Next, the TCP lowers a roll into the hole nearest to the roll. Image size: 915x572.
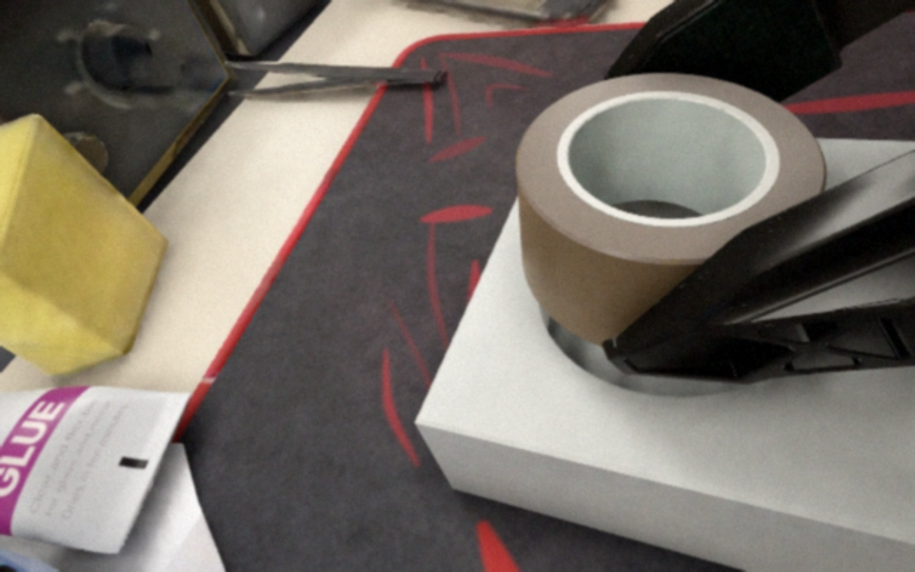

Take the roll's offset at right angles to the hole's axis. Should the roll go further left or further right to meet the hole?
right
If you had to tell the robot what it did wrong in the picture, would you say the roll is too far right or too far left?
I'd say it's too far left.
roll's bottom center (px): (649, 255)
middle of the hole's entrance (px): (671, 280)
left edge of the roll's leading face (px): (522, 249)
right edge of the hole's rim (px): (821, 275)
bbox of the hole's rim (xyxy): [537, 188, 823, 396]
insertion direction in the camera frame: [0.24, 0.64, 0.73]
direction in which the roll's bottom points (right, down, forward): [0.12, 0.65, 0.75]
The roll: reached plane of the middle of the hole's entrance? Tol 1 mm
no
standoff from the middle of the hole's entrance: 8.4 mm
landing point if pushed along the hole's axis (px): (651, 283)
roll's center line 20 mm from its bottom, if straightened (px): (645, 176)
